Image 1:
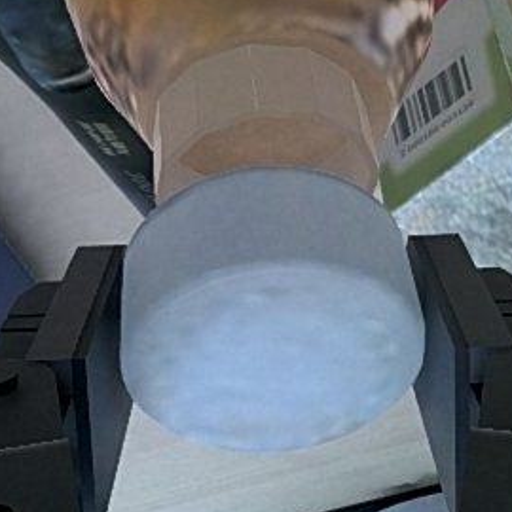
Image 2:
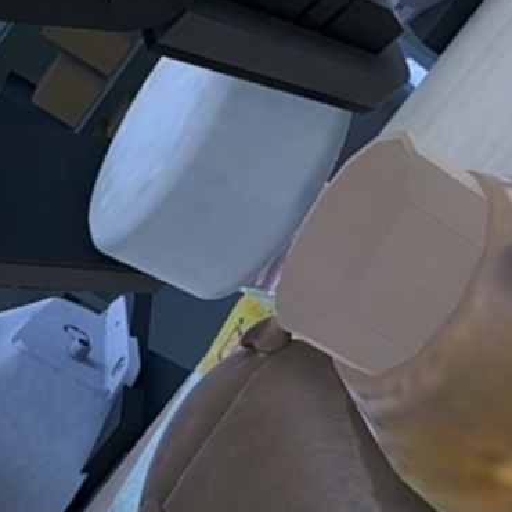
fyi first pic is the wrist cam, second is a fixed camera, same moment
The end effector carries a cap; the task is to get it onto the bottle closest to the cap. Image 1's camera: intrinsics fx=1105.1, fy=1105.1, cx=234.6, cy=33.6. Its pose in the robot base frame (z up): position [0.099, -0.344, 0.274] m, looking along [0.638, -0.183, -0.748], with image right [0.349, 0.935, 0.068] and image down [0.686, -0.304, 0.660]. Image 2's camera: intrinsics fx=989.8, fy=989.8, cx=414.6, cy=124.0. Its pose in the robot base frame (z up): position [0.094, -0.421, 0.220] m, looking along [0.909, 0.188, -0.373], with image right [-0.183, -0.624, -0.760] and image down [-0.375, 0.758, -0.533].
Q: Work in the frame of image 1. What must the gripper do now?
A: Swing the cap's tail end 5° further from the camera, pivoting on its leading end. Shift the cap 1.8 mm to the right. Then slide it straight on.
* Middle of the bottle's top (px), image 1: [267, 188]
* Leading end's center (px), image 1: [263, 266]
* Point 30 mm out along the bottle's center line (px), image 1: [289, 369]
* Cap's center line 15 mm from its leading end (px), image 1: [273, 356]
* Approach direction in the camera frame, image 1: [-0.07, -0.66, 0.75]
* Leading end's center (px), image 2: [270, 169]
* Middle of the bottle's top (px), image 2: [341, 226]
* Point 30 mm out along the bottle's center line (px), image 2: [163, 114]
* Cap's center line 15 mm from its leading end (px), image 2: [176, 117]
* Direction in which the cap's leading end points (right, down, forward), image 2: [0.76, 0.48, 0.45]
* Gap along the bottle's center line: 13.8 mm
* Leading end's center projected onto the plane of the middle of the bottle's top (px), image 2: [349, 219]
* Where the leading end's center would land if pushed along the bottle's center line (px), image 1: [255, 189]
